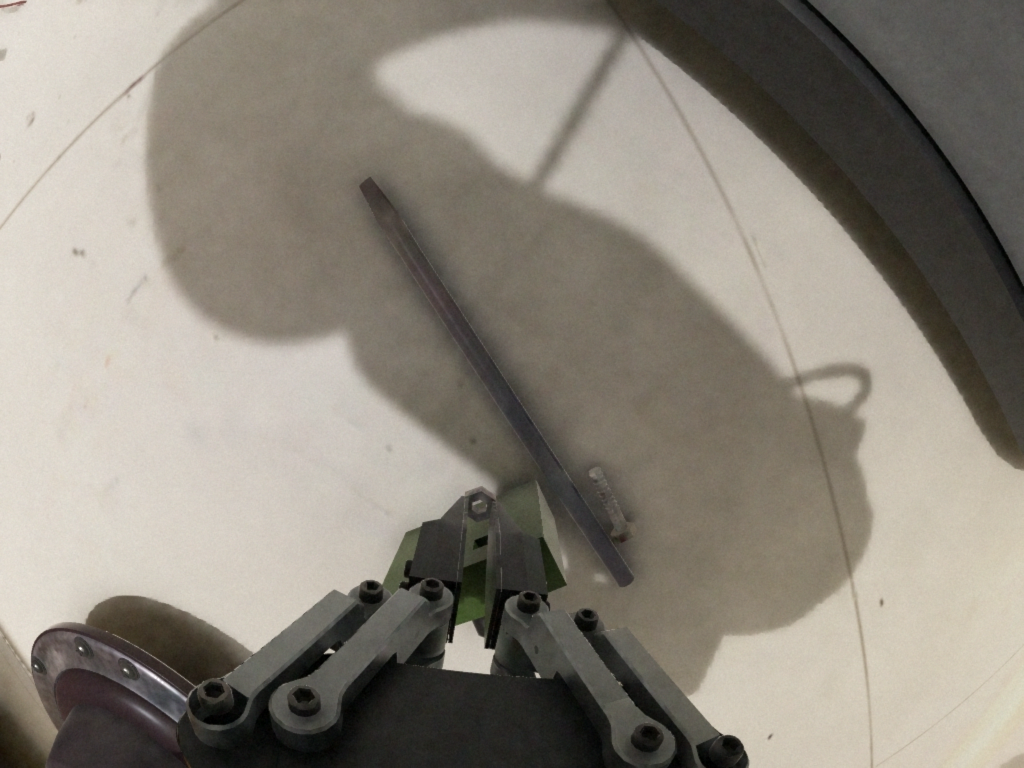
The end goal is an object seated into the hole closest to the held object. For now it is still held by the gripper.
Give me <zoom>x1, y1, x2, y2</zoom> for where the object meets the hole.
<zoom>440, 470, 540, 570</zoom>
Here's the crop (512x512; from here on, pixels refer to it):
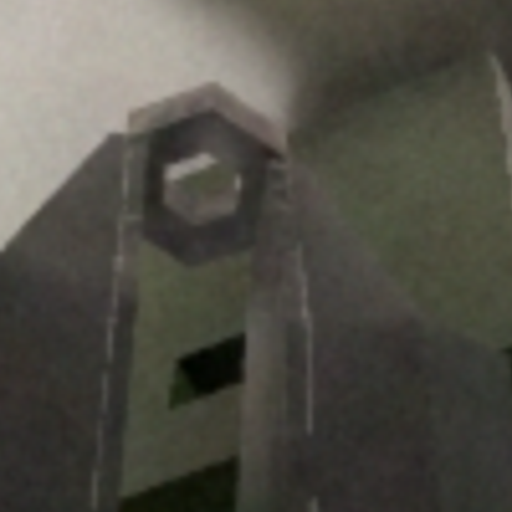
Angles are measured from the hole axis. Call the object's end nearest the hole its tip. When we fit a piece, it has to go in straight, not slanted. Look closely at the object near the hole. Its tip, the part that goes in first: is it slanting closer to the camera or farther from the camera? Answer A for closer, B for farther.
B
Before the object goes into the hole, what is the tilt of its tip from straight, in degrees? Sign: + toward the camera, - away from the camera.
-7°
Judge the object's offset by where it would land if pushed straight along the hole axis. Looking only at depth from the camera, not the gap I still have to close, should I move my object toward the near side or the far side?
Toward the near side.
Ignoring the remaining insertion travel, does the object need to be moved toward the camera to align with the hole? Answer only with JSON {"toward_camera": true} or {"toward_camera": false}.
{"toward_camera": true}
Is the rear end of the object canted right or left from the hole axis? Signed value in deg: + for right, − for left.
1
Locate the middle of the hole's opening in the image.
(281, 341)
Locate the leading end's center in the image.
(233, 239)
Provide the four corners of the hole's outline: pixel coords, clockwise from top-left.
(175, 358), (391, 272), (392, 322), (167, 411)
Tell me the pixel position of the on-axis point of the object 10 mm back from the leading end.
(174, 118)
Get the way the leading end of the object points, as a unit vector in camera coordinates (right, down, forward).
[0.37, 0.89, 0.25]
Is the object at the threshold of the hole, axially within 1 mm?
no
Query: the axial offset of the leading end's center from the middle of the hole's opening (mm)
7.3
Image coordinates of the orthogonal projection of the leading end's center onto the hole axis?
(235, 252)
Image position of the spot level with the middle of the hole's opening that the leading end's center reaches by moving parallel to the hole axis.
(278, 327)
